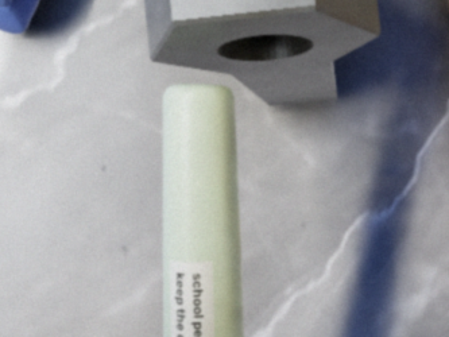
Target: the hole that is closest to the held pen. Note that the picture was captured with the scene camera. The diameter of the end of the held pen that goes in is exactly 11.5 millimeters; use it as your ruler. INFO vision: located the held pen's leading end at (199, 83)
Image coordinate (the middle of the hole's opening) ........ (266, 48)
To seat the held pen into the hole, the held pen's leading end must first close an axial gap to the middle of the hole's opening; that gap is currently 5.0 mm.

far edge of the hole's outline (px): (264, 60)
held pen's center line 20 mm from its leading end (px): (202, 221)
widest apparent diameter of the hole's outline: 96 px
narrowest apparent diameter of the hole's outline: 25 px
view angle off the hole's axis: 75°
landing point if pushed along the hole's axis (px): (195, 49)

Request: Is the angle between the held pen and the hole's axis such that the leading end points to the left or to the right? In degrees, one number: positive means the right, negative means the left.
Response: 5

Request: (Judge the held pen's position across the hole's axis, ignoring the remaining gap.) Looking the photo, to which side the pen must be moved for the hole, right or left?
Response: Right

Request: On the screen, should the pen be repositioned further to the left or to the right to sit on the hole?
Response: It should be repositioned further to the right.

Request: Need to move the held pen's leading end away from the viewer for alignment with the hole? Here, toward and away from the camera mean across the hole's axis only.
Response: yes

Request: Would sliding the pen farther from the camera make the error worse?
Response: No

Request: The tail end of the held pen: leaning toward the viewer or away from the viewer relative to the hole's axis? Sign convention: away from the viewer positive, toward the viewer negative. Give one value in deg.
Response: 10

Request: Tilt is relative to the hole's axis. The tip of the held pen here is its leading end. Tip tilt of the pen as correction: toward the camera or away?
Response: As correction, the tip should be tilted 10° away from the camera.
